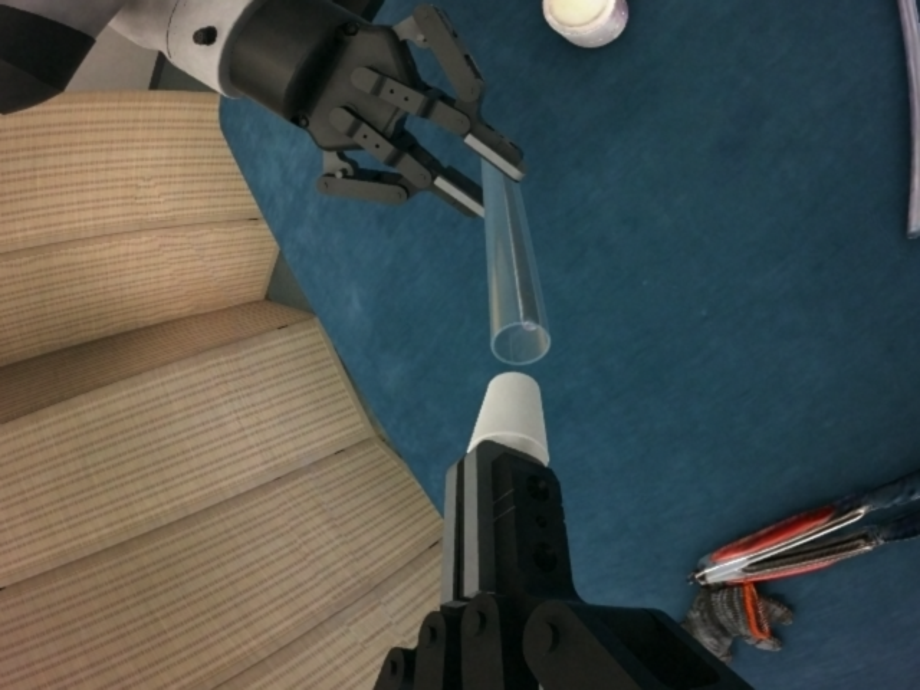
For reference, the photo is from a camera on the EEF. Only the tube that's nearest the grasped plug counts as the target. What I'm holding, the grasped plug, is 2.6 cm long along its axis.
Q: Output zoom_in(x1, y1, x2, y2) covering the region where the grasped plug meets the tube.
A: zoom_in(410, 220, 660, 470)
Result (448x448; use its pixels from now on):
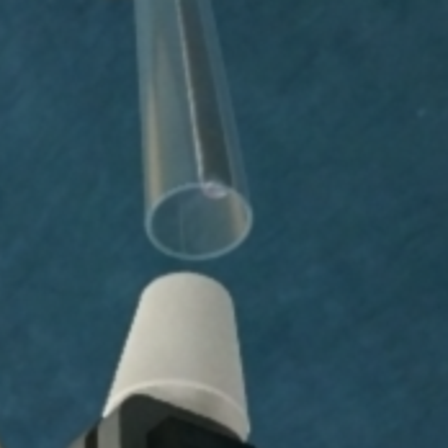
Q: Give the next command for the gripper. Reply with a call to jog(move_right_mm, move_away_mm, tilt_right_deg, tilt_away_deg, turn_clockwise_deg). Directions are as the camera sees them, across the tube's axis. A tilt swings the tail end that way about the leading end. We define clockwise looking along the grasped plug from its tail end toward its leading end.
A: jog(3.6, 9.1, 6, 6, 0)
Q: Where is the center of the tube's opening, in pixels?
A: (199, 224)
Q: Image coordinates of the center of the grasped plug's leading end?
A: (186, 304)
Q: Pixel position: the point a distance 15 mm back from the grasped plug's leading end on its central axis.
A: (180, 373)
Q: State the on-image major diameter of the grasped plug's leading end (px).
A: 94
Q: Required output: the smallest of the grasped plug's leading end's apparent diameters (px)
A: 67
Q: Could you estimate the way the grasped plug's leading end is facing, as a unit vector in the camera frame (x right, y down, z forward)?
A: [0.15, -0.62, 0.77]
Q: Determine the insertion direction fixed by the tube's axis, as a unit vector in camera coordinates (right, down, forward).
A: [0.02, -0.70, 0.72]
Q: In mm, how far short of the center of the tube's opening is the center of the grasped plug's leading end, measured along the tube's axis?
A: 27.4 mm
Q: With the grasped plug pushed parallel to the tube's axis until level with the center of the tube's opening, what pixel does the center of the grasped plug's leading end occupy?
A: (177, 191)
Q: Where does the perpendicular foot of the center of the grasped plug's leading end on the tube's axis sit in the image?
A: (210, 335)
